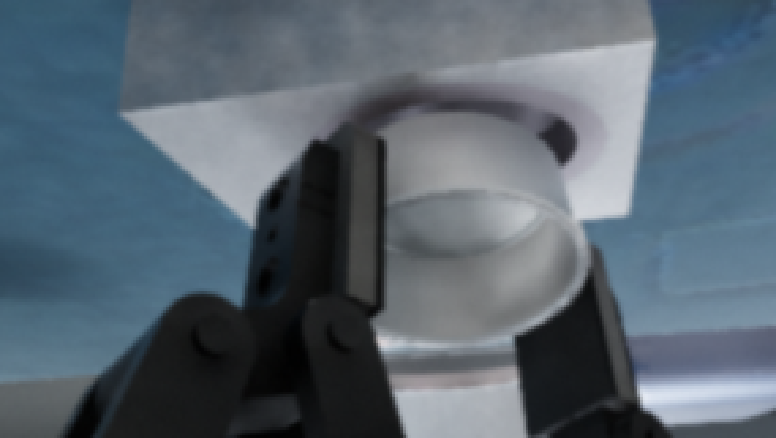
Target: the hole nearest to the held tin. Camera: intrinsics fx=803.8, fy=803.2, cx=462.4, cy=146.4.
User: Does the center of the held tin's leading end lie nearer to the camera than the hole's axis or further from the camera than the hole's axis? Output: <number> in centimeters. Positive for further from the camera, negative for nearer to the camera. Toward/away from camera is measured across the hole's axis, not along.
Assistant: 0.08
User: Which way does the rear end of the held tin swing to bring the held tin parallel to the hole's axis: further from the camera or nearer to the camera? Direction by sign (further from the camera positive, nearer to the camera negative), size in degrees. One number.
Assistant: 19
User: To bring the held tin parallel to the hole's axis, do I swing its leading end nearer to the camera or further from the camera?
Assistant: nearer
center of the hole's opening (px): (457, 156)
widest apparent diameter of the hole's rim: 241 px
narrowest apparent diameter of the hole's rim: 99 px
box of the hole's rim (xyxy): [336, 99, 577, 200]
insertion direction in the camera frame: [-0.08, -0.90, 0.42]
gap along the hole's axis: 0.72 cm
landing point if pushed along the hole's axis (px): (445, 159)
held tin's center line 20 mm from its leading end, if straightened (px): (454, 286)
